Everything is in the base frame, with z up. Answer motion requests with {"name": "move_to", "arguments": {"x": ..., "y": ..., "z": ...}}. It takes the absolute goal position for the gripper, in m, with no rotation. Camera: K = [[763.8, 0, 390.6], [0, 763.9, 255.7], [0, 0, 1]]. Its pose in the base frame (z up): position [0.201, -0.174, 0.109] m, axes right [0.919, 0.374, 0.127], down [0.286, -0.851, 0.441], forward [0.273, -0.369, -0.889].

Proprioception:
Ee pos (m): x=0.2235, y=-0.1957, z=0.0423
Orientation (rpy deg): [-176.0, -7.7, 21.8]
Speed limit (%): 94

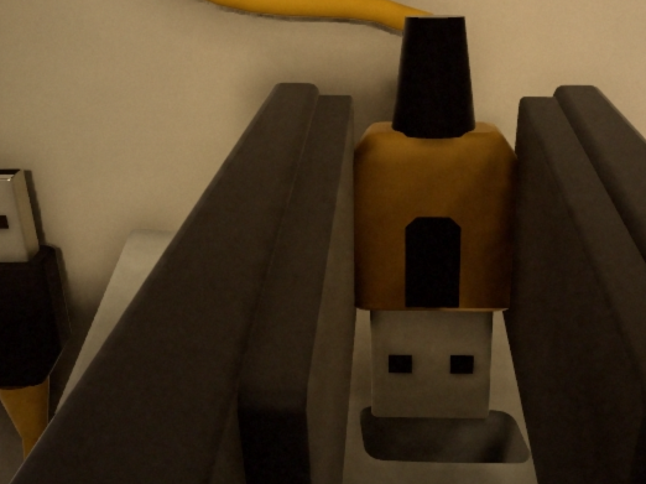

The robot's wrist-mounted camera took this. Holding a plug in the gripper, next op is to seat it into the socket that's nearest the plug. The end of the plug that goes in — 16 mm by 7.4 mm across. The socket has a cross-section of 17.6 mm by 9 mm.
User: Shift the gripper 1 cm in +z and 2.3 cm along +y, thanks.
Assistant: {"name": "move_to", "arguments": {"x": 0.2235, "y": -0.1727, "z": 0.0523}}
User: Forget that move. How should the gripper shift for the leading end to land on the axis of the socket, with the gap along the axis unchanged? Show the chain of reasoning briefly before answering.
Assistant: Now at x=0.2235, y=-0.1957, z=0.0423
Move by x=0.0018, y=0.0005, z=0.0007
x: 0.2235 + 0.0018 = 0.2253
y: -0.1957 + 0.0005 = -0.1952
z: 0.0423 + 0.0007 = 0.0430
=> {"name": "move_to", "arguments": {"x": 0.2253, "y": -0.1952, "z": 0.0430}}
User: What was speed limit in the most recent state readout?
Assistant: 94%
